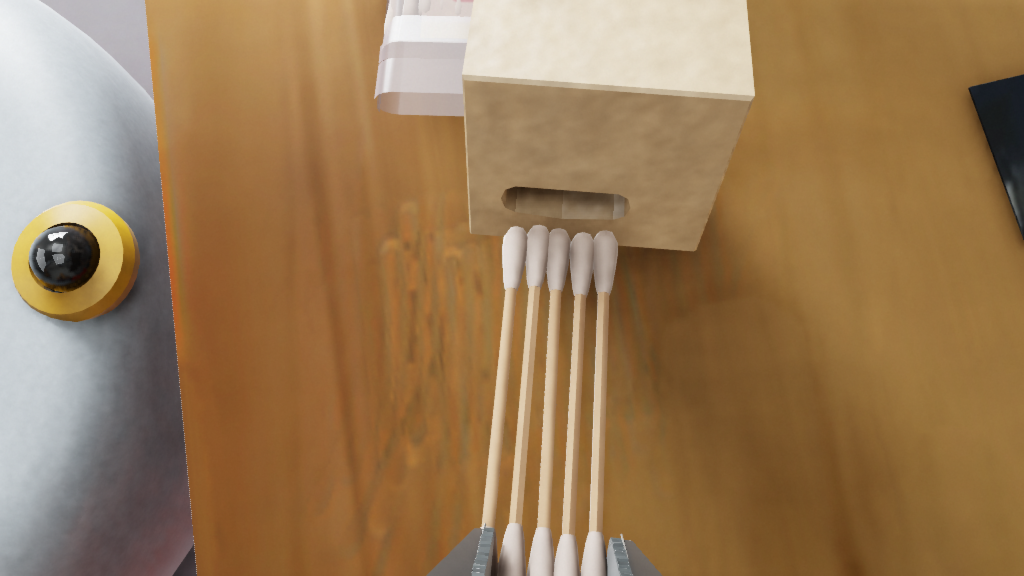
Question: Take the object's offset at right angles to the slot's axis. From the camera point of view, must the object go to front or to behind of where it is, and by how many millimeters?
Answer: To behind, 2 mm
